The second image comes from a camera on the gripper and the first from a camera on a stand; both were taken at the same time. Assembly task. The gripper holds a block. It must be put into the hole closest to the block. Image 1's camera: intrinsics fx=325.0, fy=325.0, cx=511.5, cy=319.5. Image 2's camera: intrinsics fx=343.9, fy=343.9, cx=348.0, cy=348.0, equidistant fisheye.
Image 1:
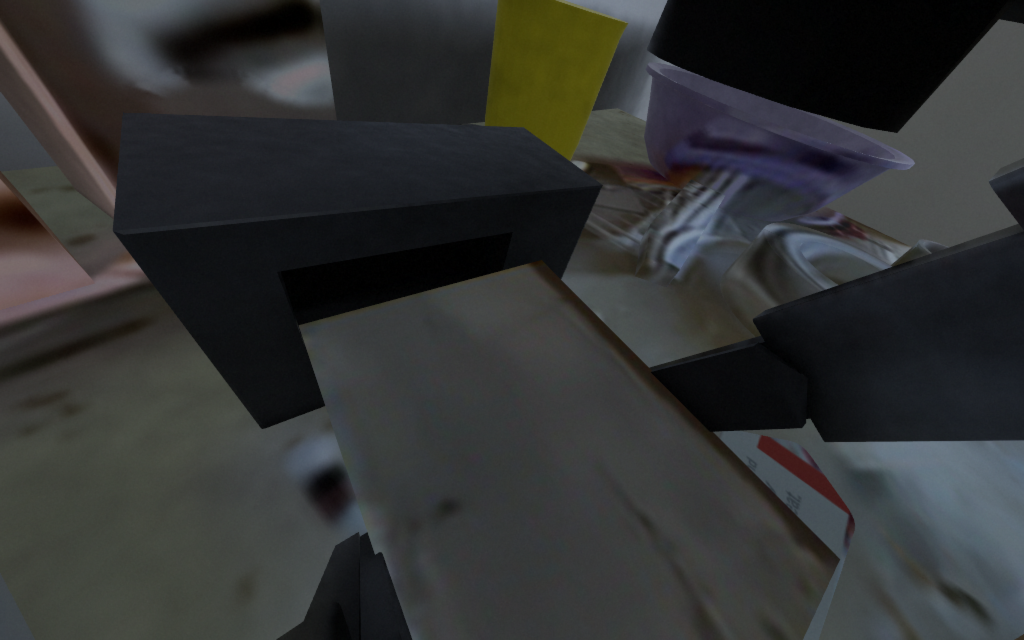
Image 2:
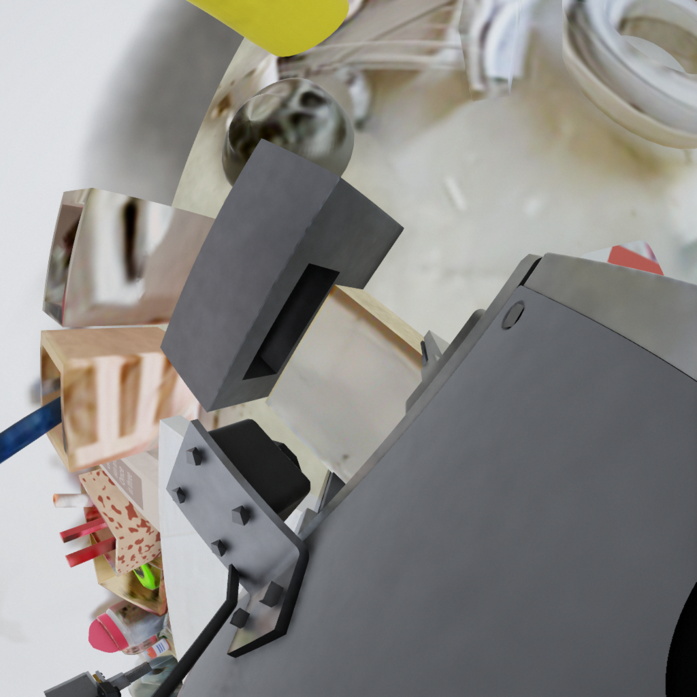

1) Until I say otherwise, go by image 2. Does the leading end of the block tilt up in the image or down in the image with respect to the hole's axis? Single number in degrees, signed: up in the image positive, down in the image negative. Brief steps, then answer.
Leading end at [313, 346]
50 mm back along its center line: [390, 417]
If it were straight, that would be at [390, 417]
The difference has a component of 0.1 px up in the image
At about 2.27 px/mm, that's 0.1 / 2.27 = 0.0 mm
Its tail end leans asin(0.0 / 50) = 0° that way
=> 0

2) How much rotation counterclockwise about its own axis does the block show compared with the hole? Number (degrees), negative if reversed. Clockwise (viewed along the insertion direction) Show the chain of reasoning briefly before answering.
Across its leading end, its midline runs from [282, 397] to [350, 287]
Matched to the hole, that would run from [281, 397] to [351, 287]
So it's rolled about 2° counterclockwise
=> +2
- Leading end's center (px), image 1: [441, 321]
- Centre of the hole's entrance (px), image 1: [416, 285]
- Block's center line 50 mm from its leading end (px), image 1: [540, 474]
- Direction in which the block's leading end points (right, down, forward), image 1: [-0.55, -0.68, 0.48]
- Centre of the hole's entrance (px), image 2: [290, 325]
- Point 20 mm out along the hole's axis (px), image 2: [317, 350]
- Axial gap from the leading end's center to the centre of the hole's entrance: 17.4 mm
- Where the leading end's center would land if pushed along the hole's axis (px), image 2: [290, 324]
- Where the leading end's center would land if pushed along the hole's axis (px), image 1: [418, 283]

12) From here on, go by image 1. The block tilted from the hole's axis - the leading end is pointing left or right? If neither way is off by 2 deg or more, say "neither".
neither
